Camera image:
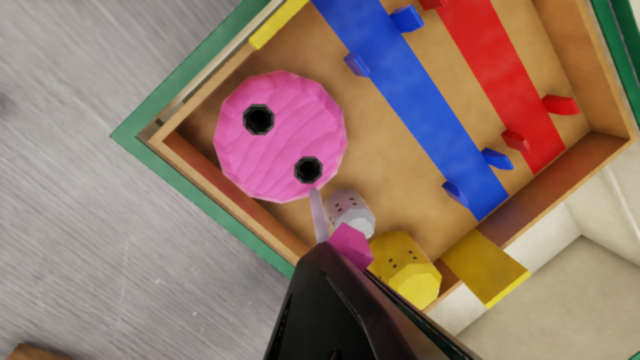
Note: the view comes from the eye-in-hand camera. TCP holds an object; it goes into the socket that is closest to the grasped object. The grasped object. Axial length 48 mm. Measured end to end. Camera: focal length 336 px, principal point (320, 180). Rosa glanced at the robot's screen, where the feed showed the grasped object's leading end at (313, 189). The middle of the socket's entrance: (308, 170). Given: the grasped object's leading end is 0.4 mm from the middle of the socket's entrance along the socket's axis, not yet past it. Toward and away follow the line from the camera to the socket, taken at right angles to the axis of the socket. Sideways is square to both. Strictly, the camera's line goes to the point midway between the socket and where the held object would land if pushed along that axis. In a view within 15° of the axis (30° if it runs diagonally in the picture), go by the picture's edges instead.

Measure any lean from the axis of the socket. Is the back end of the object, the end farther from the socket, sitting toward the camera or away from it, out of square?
Away from it

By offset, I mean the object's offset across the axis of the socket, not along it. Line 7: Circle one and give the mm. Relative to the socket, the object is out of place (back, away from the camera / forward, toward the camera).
Back, away from the camera, 7 mm

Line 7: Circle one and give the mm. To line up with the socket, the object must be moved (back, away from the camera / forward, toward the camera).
Forward, toward the camera, 7 mm

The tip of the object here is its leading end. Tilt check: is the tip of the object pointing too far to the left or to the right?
right

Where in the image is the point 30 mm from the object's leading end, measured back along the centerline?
(323, 239)

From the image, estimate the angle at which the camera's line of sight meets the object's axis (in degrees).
28 degrees

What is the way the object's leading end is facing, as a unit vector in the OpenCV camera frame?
[-0.11, -0.44, 0.89]

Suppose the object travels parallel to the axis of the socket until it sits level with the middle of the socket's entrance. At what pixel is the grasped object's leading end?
(313, 188)

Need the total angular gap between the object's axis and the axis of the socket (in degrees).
7 degrees
